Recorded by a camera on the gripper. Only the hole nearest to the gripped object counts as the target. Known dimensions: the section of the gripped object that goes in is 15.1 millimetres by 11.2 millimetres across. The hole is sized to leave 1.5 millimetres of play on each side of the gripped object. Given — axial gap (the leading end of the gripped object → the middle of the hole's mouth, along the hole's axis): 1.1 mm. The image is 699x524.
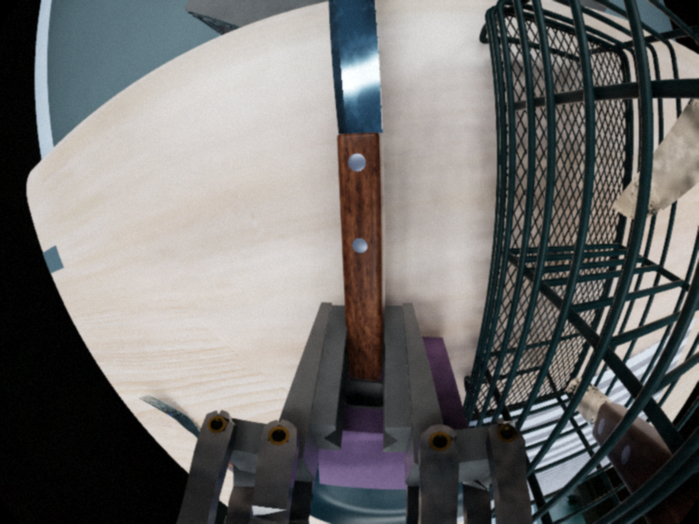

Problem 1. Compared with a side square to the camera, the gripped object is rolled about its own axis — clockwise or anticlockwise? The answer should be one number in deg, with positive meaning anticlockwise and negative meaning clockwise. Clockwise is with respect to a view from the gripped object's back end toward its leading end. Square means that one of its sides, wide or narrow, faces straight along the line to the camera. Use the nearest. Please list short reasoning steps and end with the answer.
Across its leading end, its midline runs from [351, 372] to [381, 377]
Square to the camera, that would run from [350, 375] to [381, 374]
So it's rolled about 14° clockwise
So: -14

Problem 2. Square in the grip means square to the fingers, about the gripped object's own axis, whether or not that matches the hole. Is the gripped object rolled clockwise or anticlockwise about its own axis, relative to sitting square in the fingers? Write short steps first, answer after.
Across its leading end, its midline runs from [351, 372] to [381, 377]
Square in the fingers, that would run from [351, 374] to [381, 374]
So it's rolled about 11° clockwise
So: clockwise

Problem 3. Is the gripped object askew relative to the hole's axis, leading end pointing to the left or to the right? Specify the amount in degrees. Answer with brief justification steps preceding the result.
Leading end at [366, 374]
50 mm back along its center line: [364, 274]
If it were straight, that would be at [377, 274]
The difference has a component of 12.6 px to the left
At about 2.75 px/mm, that's 12.6 / 2.75 = 4.6 mm
Its back end leans asin(4.6 / 50) = 5° that way, so its leading end points to the right
So: right, 5°

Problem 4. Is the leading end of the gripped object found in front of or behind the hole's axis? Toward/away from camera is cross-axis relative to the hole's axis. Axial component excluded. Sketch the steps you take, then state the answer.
Leading end at [366, 374], hole at [365, 393]
Gap along the axis ≈ 1.1 mm
Pushed straight in, it lands at [365, 376]
Its miss has a component of 17.1 px away from the viewer
Scale that way ≈ 1.59 px/mm
Offset = 17.1 / 1.59 = 10.8 mm
So: behind

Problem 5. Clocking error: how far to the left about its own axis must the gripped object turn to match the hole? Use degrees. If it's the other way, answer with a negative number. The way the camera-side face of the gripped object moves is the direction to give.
-11

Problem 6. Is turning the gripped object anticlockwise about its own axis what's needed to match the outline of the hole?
yes

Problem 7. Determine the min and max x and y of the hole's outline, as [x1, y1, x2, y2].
[342, 380, 387, 407]

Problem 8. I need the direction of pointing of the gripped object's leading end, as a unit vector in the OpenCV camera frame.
[0.04, 0.93, 0.37]

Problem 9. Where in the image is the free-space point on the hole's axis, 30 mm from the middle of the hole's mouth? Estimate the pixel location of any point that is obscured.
[372, 338]

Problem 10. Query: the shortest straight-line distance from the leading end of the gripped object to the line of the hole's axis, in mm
10.8 mm
